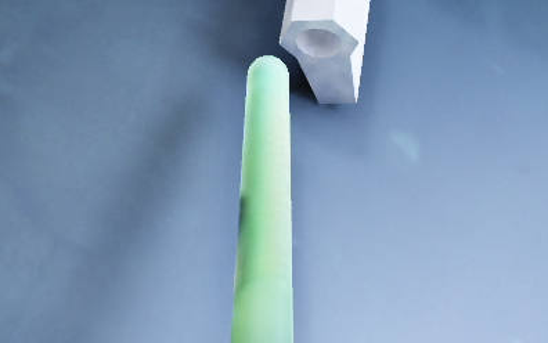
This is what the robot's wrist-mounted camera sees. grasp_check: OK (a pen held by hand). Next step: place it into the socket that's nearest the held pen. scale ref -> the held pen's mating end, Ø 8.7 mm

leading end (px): x=268, y=67
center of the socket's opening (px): x=319, y=43
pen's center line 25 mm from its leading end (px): x=266, y=156
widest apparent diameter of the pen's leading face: 38 px
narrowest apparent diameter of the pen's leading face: 31 px
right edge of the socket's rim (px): x=342, y=47
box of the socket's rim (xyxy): [295, 28, 342, 58]
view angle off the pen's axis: 38°
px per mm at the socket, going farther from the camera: 3.1
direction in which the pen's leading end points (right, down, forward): [0.00, -0.77, 0.64]
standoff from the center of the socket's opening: 7.5 mm
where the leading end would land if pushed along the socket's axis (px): x=273, y=36
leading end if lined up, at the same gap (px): x=314, y=74
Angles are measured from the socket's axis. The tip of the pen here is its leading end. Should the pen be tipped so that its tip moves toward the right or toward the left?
Its tip should move toward the right.
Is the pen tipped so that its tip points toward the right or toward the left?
Its tip points toward the left.
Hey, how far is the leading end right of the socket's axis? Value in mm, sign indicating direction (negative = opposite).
-9.1
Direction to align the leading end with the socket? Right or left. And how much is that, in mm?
9.1 mm right
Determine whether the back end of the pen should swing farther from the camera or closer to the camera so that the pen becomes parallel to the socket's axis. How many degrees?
17° farther
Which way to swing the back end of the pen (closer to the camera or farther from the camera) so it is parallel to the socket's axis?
farther
